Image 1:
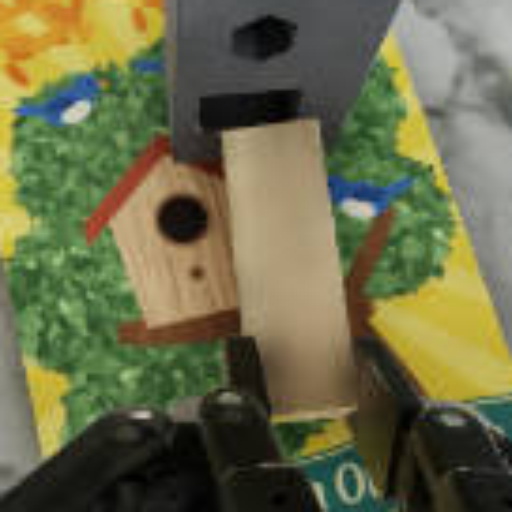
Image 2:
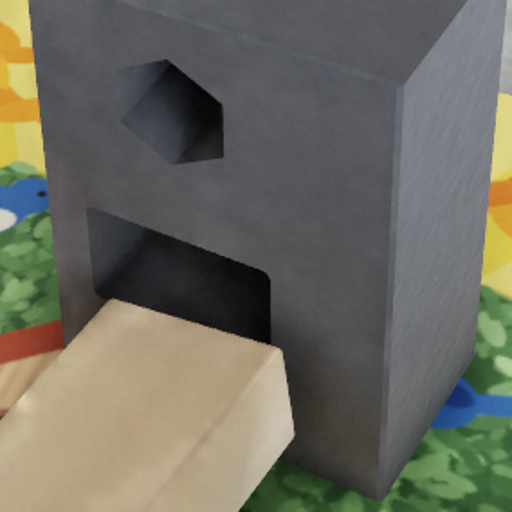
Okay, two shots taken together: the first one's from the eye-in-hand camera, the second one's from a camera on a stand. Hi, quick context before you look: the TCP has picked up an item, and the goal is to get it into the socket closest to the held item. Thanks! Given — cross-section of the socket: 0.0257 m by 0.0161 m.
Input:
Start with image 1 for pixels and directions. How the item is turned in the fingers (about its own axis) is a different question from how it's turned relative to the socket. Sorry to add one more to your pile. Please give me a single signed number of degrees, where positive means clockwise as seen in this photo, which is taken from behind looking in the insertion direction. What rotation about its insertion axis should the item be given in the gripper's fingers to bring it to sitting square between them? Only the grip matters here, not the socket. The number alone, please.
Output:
8
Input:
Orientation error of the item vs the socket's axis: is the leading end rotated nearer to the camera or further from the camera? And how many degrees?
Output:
1 degree further
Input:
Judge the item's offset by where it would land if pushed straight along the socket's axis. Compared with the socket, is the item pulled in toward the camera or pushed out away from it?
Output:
Pushed out
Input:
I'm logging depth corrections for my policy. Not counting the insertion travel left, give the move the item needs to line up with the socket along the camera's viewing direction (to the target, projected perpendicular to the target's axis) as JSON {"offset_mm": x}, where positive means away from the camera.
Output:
{"offset_mm": -8.5}
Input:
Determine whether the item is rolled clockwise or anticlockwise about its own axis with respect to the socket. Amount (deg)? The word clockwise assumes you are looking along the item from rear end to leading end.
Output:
8 degrees anticlockwise
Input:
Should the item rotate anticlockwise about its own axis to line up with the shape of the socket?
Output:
no
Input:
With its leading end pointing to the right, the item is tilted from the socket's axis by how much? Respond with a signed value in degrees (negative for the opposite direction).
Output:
0
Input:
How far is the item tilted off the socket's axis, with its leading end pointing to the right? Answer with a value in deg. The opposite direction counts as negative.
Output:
0
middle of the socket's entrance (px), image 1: (248, 110)
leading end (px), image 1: (268, 138)
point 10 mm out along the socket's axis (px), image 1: (253, 145)
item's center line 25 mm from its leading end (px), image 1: (280, 225)
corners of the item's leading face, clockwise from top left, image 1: (220, 130), (317, 116), (314, 145), (223, 158)
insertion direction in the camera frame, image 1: [-0.10, -0.97, 0.23]
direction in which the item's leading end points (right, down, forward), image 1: [-0.09, -0.96, 0.26]
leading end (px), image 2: (202, 364)
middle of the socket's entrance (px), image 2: (178, 284)
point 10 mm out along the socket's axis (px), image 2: (137, 336)
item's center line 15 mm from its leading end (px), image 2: (140, 443)
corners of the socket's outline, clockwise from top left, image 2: (85, 204), (270, 273), (271, 365), (93, 294)
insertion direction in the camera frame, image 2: [0.57, -0.59, 0.57]
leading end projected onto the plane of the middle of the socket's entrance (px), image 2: (219, 341)
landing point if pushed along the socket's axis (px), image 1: (266, 123)
